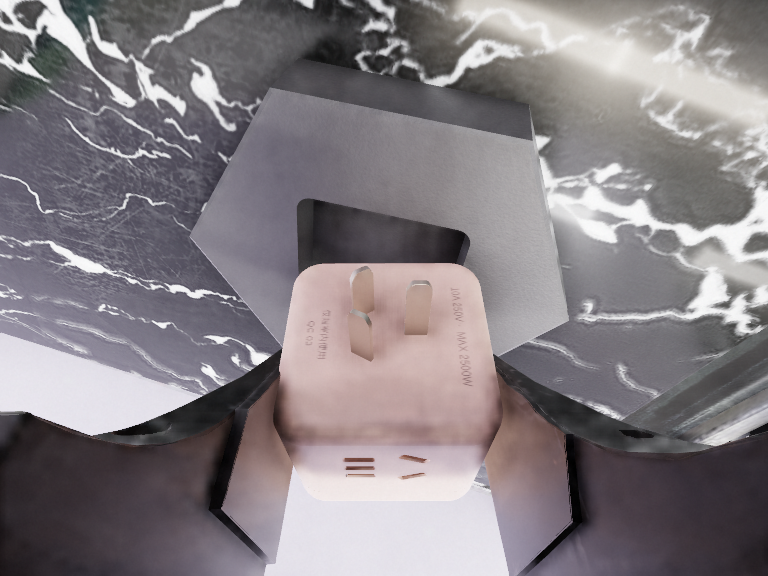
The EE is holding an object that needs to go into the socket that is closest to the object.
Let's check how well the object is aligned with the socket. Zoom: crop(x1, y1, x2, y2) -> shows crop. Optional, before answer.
crop(140, 136, 580, 576)
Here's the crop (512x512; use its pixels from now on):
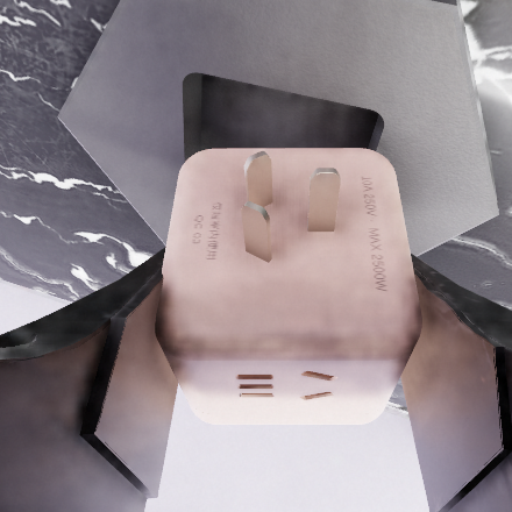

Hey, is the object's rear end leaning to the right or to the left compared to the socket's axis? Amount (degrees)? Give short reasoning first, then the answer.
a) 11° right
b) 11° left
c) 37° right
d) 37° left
Leading end at (287, 204)
50 mm back along its center line: (287, 365)
If it were straight, that would be at (249, 354)
The difference has a component of 40.2 px to the right
At about 4.05 px/mm, that's 40.2 / 4.05 = 9.9 mm
Its rear end leans asin(9.9 / 50) = 11° that way, so its leading end points to the left
So: a

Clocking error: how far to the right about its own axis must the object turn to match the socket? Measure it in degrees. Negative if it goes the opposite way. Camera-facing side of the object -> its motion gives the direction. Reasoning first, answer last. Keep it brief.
Across its leading end, its midline runs from (208, 205) to (365, 204)
Matched to the socket, that would run from (208, 199) to (363, 210)
So it's rolled about 7° to the left
So: 7

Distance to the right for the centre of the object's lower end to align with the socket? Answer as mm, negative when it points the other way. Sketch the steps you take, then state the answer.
Leading end at (287, 204), socket at (273, 166)
Gap along the axis ≈ 9.2 mm
Pushed straight in, it lands at (292, 184)
Its miss has a component of 23.1 px to the right
Scale that way ≈ 3.12 px/mm
Offset = 23.1 / 3.12 = 7.4 mm
So: -7.4

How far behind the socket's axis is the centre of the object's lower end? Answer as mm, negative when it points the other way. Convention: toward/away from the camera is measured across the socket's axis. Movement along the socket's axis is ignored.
5.7

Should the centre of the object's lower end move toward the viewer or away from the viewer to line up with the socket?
toward

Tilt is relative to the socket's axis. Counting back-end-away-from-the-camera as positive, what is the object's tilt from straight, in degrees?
3 degrees
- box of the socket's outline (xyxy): [181, 69, 388, 242]
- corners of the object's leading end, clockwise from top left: (197, 144), (377, 144), (356, 251), (217, 251)
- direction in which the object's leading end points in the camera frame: [0.00, -0.76, 0.64]
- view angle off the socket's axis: 45°
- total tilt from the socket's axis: 12°
